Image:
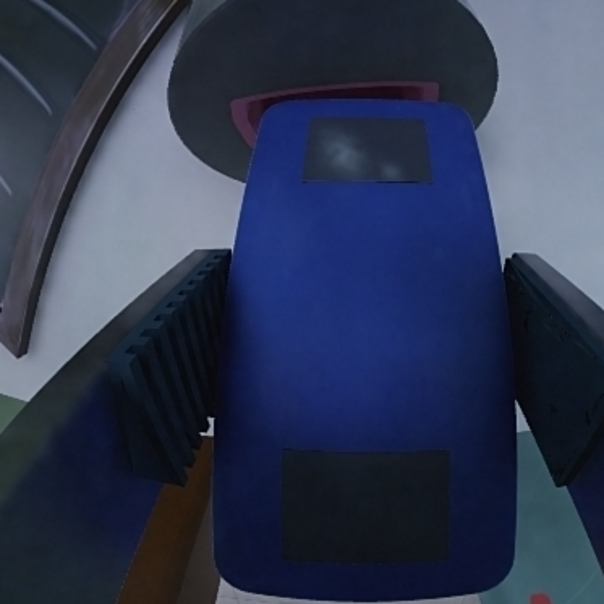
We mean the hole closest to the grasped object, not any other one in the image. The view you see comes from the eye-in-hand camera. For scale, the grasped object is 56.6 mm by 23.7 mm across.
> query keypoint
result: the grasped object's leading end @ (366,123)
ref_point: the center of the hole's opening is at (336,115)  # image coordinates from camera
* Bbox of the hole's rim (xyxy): [246, 86, 423, 144]
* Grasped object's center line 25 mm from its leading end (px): (366,193)
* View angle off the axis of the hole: 49 degrees
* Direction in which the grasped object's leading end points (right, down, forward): [0.01, -0.93, 0.36]
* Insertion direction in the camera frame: [-0.12, -0.96, 0.24]
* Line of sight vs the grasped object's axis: 43 degrees
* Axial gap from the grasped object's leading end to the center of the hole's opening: 14.2 mm
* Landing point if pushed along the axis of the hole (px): (360,89)
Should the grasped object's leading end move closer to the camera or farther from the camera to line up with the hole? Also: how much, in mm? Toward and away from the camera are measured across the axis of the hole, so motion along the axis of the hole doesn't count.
10.5 mm farther
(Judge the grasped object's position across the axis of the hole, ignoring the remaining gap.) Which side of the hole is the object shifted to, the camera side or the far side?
The camera side, 10.5 mm.
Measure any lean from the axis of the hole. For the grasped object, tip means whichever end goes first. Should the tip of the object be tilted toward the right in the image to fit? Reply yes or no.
no
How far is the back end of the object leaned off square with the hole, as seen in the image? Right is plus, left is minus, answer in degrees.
-7°
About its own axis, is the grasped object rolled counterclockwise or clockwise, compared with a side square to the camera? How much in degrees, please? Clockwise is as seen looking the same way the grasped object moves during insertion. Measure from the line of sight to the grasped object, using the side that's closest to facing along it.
1 degree clockwise
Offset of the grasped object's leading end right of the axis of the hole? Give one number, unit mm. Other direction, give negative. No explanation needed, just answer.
8.7
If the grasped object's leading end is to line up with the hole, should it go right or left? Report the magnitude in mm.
8.7 mm left
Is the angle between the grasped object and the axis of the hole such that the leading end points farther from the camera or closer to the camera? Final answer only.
Farther
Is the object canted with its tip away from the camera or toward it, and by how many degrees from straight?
Tip away from the camera, 8°
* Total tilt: 10 degrees
